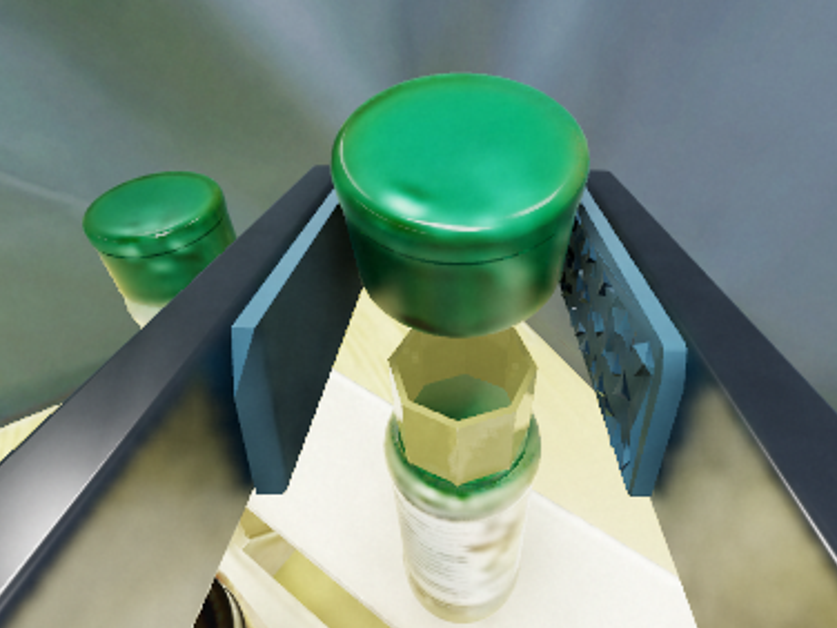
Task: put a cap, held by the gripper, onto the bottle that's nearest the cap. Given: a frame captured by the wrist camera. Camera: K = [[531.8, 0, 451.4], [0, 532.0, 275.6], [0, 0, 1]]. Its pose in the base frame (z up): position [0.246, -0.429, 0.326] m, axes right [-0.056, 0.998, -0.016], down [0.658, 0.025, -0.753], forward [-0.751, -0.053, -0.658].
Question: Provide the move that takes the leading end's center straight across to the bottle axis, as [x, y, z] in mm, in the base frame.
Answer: [3.8, 0.4, 0.0]
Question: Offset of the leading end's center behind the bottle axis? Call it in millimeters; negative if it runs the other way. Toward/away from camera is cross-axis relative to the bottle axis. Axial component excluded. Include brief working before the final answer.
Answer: Leading end at [460, 251], bottle at [461, 363]
Gap along the axis ≈ 24.4 mm
Pushed straight on, it lands at [460, 348]
Its miss has a component of 15.0 px away from the viewer
Scale that way ≈ 3.94 px/mm
Offset = 15.0 / 3.94 = 3.8 mm
So: 3.8
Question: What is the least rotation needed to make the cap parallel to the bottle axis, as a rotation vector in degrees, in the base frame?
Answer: [1, -11, 0]
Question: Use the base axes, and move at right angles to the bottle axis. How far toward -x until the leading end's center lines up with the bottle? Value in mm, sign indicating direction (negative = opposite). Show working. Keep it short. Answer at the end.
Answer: Move to the right ≈ 0.2 mm, along [-0.05, 1.00, 0.00]
Move away from the viewer ≈ -3.8 mm, along [-1.00, -0.05, 0.00]
x: 0.2 × -0.05 + -3.8 × -1.0 = 3.8 mm
So: -3.8
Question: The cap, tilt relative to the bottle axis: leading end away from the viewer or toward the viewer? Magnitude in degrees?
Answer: Away, 11°
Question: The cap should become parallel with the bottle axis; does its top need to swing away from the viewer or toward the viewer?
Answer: Away
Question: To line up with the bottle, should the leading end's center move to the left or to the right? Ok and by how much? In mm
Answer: Right, 0.2 mm
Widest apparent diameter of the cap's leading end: 205 px
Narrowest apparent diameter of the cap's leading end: 156 px
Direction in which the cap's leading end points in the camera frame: [0.02, 0.62, 0.79]
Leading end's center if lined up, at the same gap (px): [461, 266]
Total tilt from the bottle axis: 11°
